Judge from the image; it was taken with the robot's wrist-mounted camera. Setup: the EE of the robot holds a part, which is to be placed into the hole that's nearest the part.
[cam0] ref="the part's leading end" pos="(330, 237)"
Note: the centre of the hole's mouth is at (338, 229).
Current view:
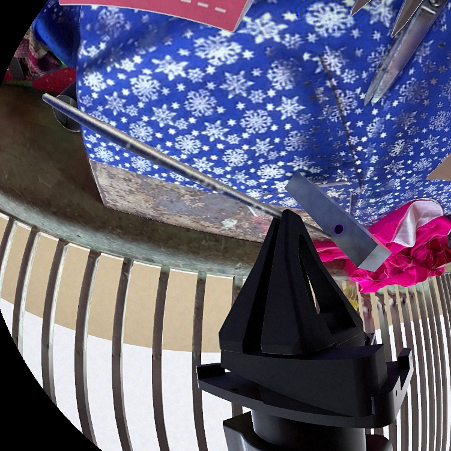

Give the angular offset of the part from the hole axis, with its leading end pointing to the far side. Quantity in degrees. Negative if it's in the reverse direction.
6.3
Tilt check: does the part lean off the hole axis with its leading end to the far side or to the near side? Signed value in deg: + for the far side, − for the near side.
6.3
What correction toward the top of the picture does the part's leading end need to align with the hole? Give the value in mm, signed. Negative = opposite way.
8.6
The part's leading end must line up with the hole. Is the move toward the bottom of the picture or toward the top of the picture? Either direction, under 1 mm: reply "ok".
up
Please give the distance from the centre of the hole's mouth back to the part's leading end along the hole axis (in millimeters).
0.2 mm
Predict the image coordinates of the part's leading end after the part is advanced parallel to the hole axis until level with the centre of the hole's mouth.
(330, 237)
